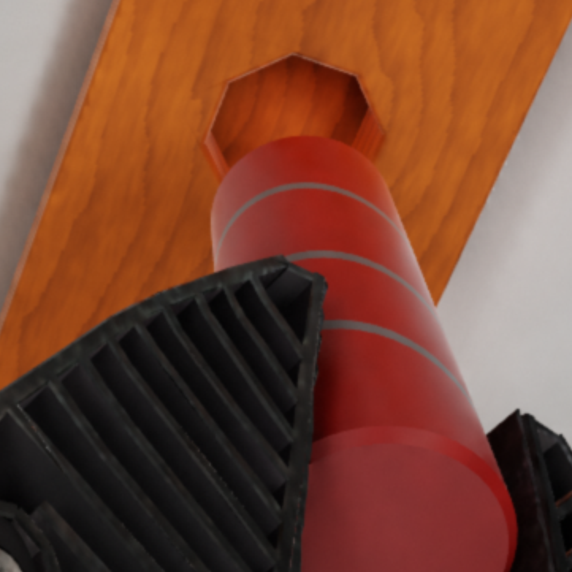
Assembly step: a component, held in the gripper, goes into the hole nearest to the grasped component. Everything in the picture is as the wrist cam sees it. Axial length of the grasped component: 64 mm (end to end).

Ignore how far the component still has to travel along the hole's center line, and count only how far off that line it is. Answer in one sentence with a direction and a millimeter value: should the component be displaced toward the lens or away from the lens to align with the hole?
It should be displaced 2 mm away from the lens.

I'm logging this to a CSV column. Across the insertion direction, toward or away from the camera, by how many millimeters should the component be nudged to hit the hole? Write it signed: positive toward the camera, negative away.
-2

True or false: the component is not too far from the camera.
True

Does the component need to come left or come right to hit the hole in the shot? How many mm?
Right, 2 mm

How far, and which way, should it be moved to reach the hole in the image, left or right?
2 mm right

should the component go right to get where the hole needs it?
yes
